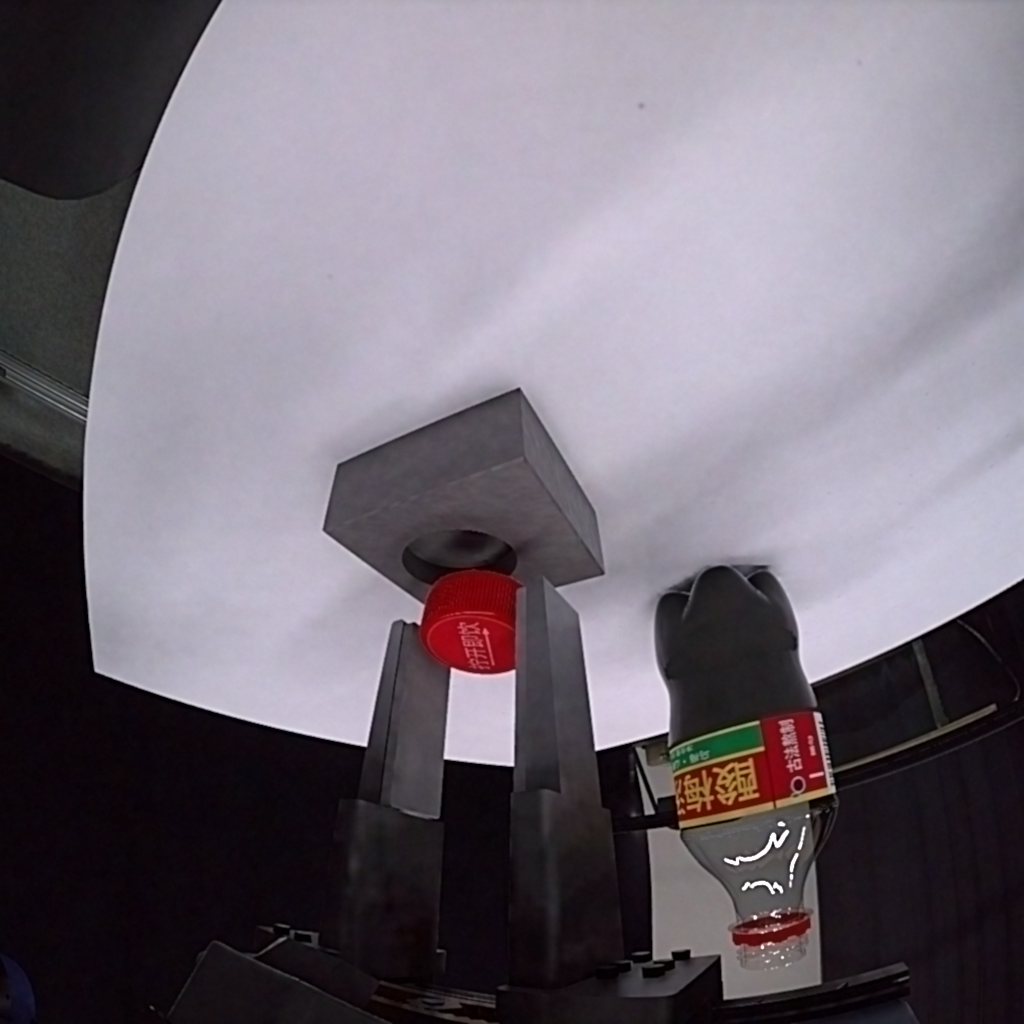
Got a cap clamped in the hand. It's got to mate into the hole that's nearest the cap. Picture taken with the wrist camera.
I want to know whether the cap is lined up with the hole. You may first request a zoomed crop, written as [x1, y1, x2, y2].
[340, 450, 610, 720]
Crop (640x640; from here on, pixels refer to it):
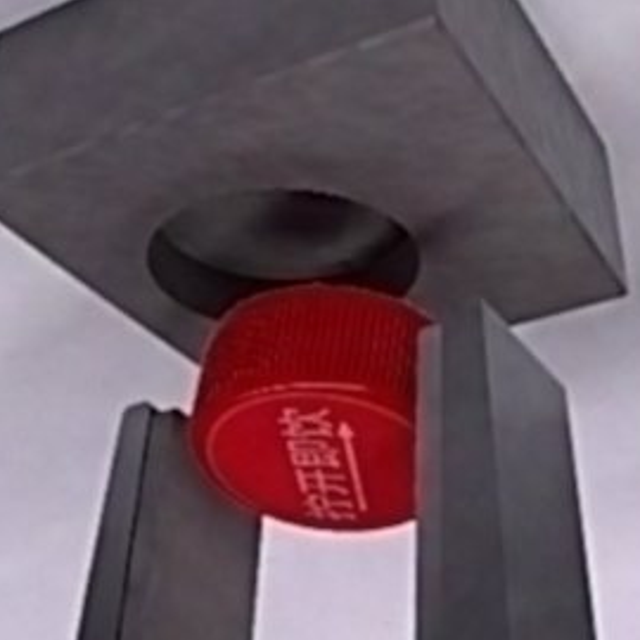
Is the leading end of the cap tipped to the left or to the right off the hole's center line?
Right
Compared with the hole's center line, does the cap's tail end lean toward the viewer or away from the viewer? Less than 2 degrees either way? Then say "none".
Toward
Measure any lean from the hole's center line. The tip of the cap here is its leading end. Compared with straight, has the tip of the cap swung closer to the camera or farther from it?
farther
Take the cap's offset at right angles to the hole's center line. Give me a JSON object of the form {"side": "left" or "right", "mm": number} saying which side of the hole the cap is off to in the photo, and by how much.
{"side": "right", "mm": 6.4}
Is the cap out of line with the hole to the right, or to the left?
right
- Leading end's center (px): [338, 374]
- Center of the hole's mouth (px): [283, 266]
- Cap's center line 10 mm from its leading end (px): [327, 447]
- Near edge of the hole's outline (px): [281, 188]
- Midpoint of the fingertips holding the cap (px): [335, 405]
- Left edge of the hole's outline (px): [146, 264]
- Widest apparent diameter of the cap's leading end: 269 px
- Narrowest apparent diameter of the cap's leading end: 168 px
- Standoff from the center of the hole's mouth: 13.0 mm
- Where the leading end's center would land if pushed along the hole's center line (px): [338, 273]
